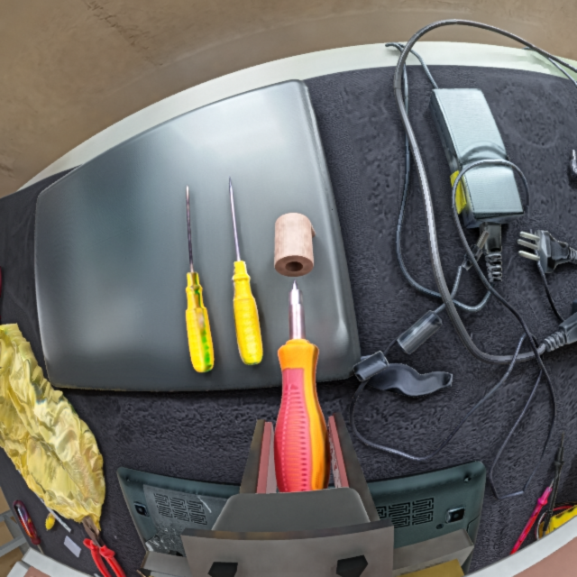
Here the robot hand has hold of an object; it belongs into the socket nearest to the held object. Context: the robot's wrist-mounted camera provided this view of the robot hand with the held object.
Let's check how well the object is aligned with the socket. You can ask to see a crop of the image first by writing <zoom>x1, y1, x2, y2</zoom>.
<zoom>250, 250, 350, 350</zoom>
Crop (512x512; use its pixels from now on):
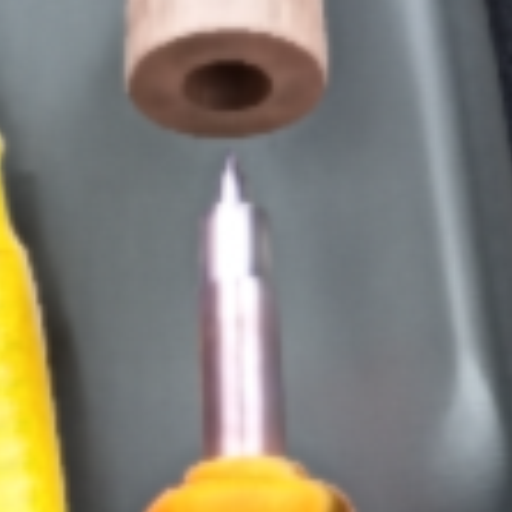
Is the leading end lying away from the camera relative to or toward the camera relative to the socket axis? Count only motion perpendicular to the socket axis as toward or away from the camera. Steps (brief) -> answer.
Leading end at [230, 151], socket at [227, 86]
Gap along the axis ≈ 5.5 mm
Pushed straight in, it lands at [229, 106]
Its miss has a component of 20.0 px away from the camera
Scale that way ≈ 5.26 px/mm
Offset = 20.0 / 5.26 = 3.8 mm
Answer: Away
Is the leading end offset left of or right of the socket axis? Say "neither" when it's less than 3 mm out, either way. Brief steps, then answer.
Leading end at [230, 151], socket at [227, 86]
Gap along the axis ≈ 5.5 mm
Pushed straight in, it lands at [229, 106]
Its miss has a component of 2.0 px right
Scale that way ≈ 9.57 px/mm
Offset = 2.0 / 9.57 = 0.2 mm
Answer: neither
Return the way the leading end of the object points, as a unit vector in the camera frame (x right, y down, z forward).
[-0.03, -0.88, 0.48]
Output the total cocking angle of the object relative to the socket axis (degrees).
2°
